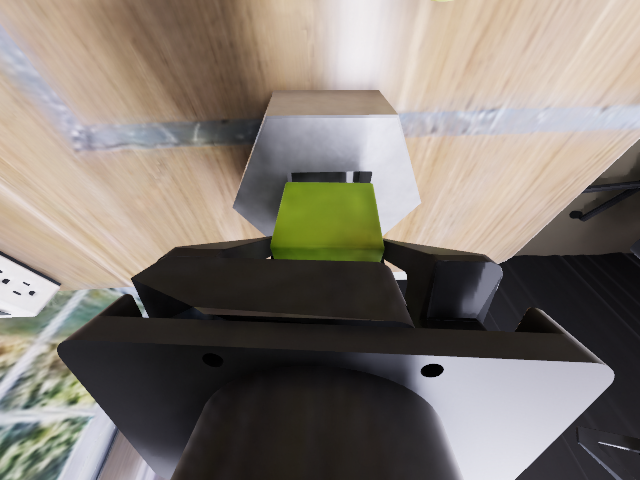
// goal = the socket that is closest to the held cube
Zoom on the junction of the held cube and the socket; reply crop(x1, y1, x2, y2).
crop(260, 140, 410, 290)
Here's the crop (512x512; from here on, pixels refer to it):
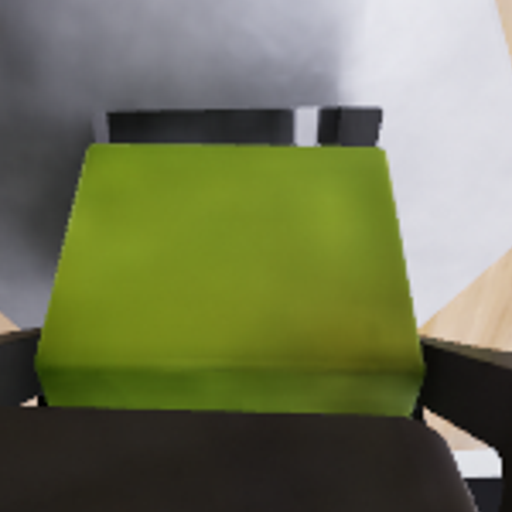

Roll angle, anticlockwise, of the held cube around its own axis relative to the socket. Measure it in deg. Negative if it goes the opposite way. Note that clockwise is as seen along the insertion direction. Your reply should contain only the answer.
2

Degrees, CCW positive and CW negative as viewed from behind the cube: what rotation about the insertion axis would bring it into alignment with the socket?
-2°

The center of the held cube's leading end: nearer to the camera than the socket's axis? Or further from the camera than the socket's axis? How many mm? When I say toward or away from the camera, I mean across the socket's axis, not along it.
0 mm

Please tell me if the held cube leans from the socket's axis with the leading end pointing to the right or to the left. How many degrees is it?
6° right
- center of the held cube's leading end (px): [234, 250]
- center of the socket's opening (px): [233, 223]
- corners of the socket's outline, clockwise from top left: [91, 111], [385, 106], [341, 308], [115, 315]
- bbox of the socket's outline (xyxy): [91, 106, 385, 315]
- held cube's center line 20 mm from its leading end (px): [232, 320]
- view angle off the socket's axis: 40°
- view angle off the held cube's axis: 44°
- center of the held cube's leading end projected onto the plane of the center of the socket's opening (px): [231, 225]
